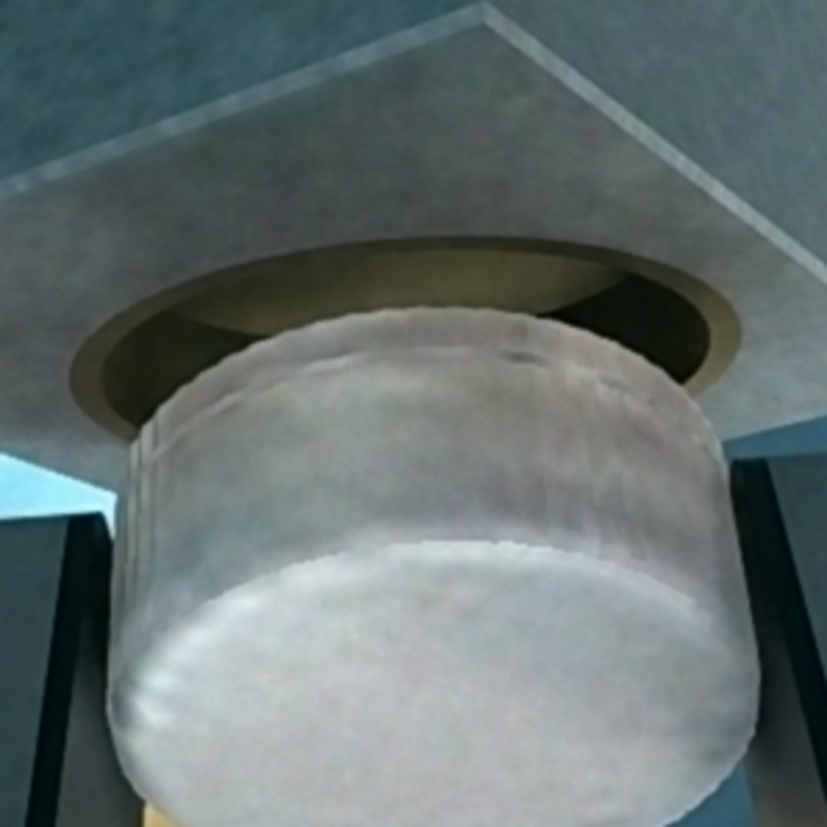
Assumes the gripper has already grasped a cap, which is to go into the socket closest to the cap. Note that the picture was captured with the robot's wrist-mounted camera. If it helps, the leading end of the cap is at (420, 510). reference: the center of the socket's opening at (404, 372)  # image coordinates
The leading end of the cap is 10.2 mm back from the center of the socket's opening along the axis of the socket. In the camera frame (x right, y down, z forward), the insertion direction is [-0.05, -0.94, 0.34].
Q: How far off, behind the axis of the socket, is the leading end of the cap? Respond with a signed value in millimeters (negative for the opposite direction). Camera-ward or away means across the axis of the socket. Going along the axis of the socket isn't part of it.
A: -2.3
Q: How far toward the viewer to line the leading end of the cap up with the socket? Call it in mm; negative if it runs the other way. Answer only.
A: -2.3
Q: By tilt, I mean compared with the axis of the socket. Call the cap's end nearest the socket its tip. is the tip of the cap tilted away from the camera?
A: yes
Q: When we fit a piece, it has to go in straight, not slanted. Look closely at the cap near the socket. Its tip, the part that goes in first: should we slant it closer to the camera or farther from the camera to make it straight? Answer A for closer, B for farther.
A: A
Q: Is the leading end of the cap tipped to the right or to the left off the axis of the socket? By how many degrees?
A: 0°
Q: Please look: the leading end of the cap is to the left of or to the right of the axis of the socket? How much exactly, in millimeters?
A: 0.3 mm right
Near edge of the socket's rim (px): (395, 252)
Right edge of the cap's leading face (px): (726, 490)
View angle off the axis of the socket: 70°
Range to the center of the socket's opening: 15.3 cm
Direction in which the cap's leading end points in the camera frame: [-0.02, -0.77, 0.64]
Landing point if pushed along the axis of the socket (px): (408, 360)
